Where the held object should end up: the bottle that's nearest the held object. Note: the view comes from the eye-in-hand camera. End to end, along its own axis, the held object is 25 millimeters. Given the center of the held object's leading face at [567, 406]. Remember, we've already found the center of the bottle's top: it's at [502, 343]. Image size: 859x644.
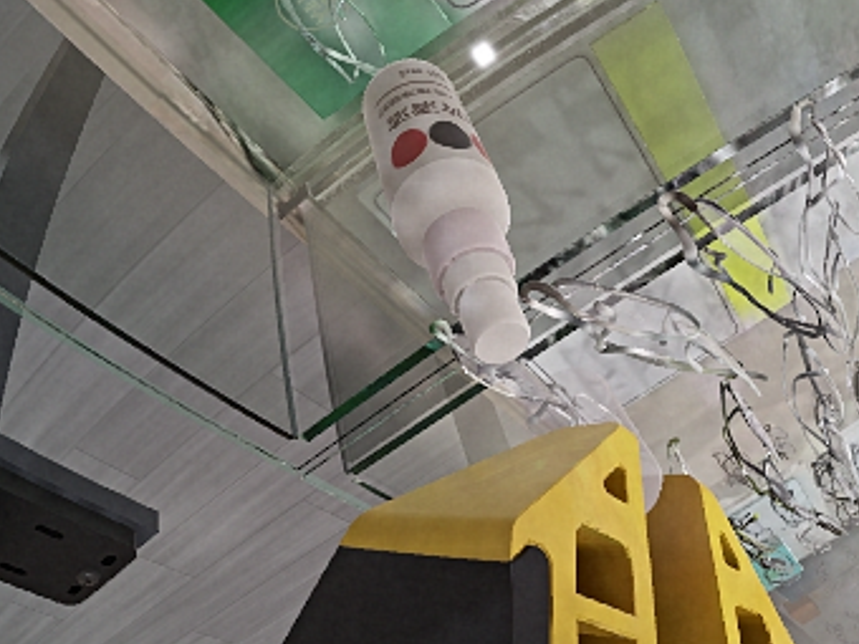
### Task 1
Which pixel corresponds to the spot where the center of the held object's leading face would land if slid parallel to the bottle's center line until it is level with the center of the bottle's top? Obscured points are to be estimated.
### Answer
[529, 322]

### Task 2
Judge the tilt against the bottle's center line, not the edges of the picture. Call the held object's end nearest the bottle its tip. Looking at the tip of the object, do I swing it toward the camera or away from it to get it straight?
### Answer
Toward

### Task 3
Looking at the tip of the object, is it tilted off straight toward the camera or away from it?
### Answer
Away

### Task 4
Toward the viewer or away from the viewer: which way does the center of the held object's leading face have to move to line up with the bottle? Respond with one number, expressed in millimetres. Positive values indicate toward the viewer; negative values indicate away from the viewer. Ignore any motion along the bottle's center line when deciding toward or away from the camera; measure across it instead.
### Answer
-2.5

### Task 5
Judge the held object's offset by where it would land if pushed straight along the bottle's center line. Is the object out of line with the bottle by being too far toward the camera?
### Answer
Yes

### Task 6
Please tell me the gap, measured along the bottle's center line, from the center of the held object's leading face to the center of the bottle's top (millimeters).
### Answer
22.6

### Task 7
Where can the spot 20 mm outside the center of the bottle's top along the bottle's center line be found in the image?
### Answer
[532, 417]

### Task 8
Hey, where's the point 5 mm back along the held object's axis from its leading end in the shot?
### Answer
[577, 422]

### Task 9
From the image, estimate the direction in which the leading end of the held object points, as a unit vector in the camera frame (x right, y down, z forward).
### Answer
[-0.37, -0.54, 0.75]
